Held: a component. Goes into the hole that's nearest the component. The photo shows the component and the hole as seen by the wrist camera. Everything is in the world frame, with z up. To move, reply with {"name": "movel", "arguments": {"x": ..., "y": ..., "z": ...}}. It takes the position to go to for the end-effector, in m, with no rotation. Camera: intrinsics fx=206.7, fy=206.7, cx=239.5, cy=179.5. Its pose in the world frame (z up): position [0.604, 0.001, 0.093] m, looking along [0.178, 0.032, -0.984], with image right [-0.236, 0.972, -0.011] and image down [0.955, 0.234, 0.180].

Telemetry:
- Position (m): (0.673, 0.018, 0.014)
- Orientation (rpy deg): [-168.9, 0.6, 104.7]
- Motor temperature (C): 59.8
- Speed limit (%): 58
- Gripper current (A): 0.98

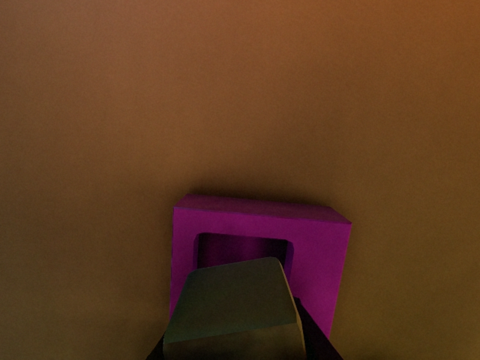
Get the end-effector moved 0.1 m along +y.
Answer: {"name": "movel", "arguments": {"x": 0.673, "y": 0.118, "z": 0.014}}
